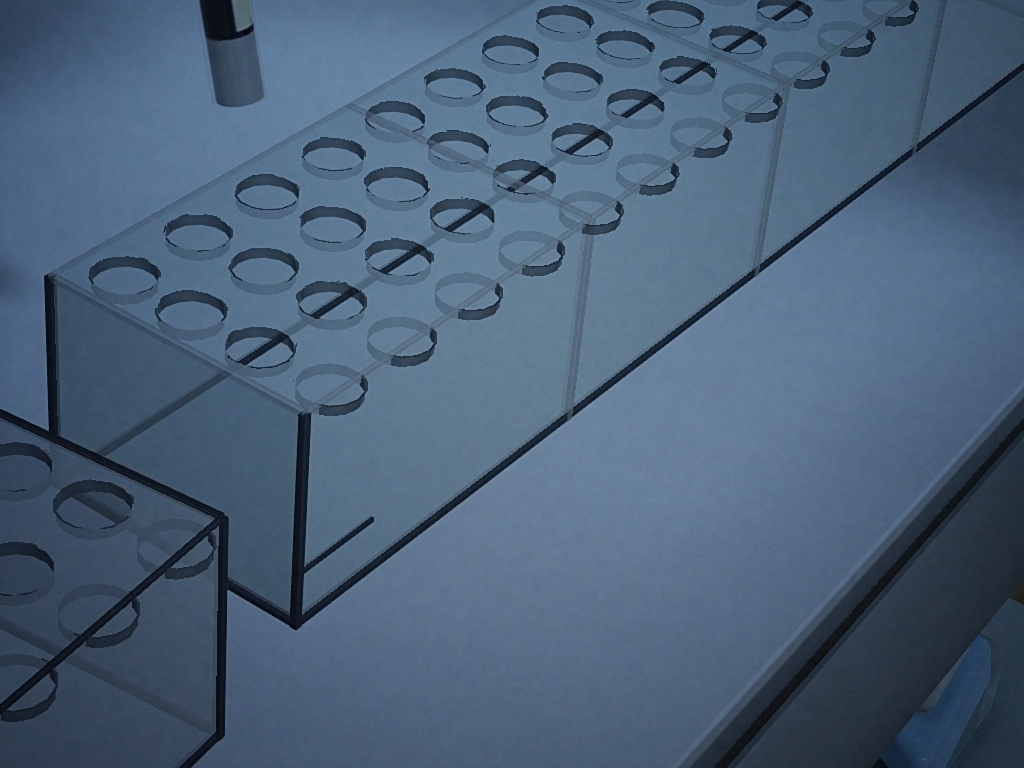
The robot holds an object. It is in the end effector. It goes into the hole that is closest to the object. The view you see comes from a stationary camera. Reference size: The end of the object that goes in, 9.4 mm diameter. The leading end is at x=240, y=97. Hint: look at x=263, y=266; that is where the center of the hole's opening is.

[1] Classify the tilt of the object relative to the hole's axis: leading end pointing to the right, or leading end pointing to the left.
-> right
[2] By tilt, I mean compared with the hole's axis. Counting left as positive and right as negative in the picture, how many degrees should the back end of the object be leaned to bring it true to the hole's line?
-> -9.3°
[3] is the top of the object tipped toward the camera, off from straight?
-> no
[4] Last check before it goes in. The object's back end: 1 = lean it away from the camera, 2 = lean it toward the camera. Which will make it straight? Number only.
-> 2
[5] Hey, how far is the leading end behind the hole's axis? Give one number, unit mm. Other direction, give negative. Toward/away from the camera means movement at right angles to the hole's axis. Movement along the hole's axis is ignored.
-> 1.2
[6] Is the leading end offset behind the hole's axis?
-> yes
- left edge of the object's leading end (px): x=211, y=100
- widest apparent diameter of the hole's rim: 66 px
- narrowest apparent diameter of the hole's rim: 37 px
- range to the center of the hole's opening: 44.9 cm
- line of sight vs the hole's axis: 55.4°
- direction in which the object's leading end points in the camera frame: [0.10, 0.87, 0.48]
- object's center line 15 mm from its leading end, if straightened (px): x=241, y=18
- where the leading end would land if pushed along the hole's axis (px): x=238, y=262
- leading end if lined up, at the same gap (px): x=266, y=101
